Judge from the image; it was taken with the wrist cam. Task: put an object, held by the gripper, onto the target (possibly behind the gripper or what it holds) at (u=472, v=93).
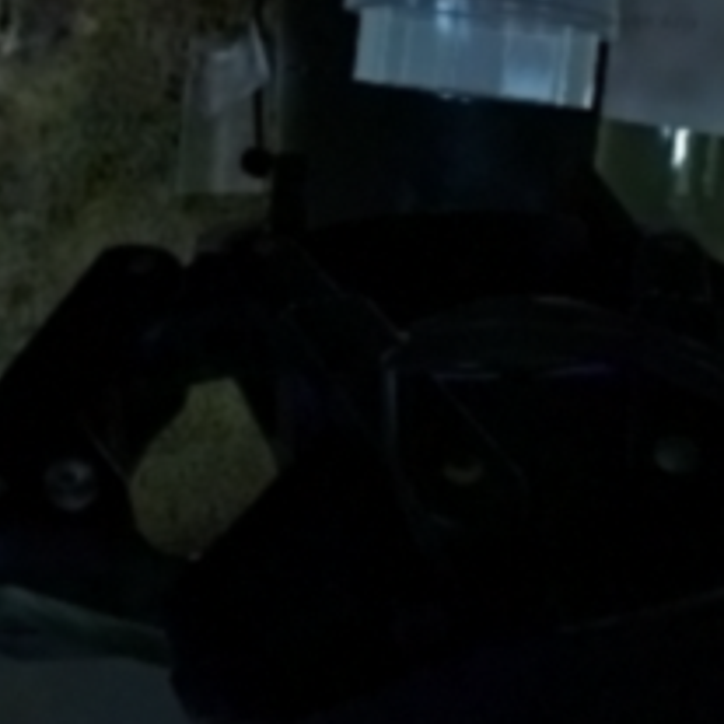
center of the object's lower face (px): (445, 236)
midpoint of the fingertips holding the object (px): (430, 187)
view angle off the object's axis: 81°
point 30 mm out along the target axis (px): (454, 236)
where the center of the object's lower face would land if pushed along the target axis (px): (464, 93)

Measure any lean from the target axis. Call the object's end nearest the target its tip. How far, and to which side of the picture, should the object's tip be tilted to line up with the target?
10° to the right

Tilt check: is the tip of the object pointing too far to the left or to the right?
left

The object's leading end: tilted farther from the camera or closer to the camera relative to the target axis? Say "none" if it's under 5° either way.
farther

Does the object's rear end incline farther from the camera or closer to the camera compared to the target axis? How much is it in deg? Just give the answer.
20° closer
